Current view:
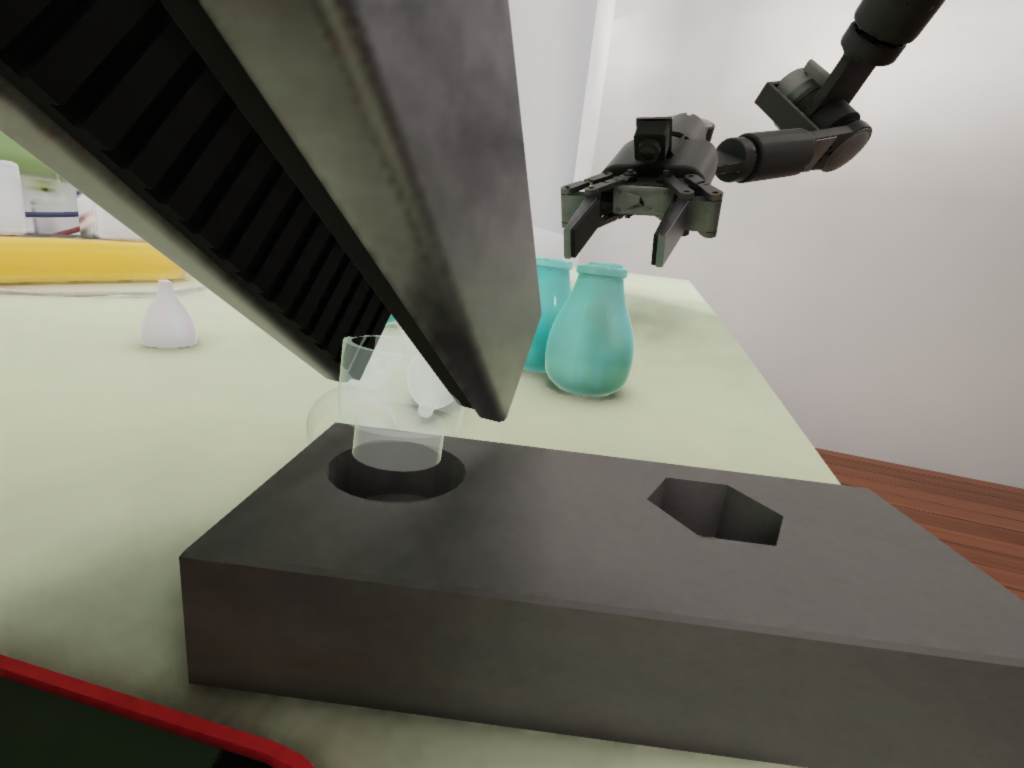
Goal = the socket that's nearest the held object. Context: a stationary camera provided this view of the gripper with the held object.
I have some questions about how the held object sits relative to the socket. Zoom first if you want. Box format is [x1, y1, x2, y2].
[240, 310, 500, 570]
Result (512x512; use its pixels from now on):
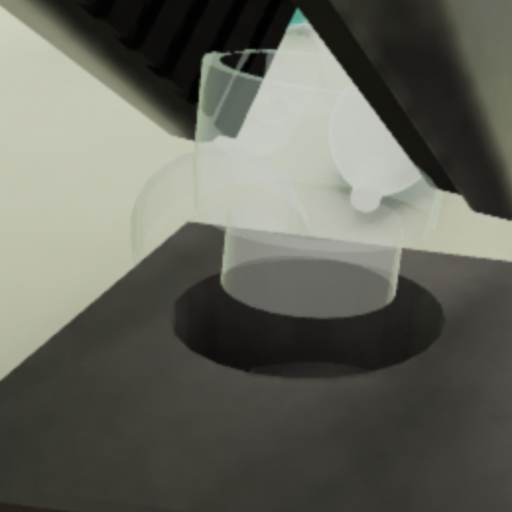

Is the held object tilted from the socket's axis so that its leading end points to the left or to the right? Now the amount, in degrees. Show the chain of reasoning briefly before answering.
Leading end at (309, 284)
10 mm back along its center line: (323, 168)
If it were straight, that would be at (316, 170)
The difference has a component of 7.2 px to the right
At about 12.65 px/mm, that's 7.2 / 12.65 = 0.6 mm
Its top leans asin(0.6 / 10) = 3° that way, so its leading end points to the left
Answer: left, 3°

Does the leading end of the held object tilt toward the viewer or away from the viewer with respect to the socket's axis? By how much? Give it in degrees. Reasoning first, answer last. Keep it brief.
Leading end at (309, 284)
10 mm back along its center line: (323, 168)
If it were straight, that would be at (316, 170)
The difference has a component of 2.4 px away from the viewer
At about 3.78 px/mm, that's 2.4 / 3.78 = 0.6 mm
Its top leans asin(0.6 / 10) = 3° that way, so its leading end points toward the viewer
Answer: toward, 3°

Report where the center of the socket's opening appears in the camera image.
(312, 311)

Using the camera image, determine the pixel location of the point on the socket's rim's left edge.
(171, 309)

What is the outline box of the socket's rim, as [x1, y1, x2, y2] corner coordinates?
[169, 259, 445, 378]

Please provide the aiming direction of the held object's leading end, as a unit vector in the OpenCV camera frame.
[-0.15, 0.97, 0.19]

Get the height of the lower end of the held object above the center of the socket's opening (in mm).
2.5 mm

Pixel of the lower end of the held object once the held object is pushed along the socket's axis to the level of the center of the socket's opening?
(308, 311)

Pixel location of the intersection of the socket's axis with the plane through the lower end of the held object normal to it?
(313, 284)
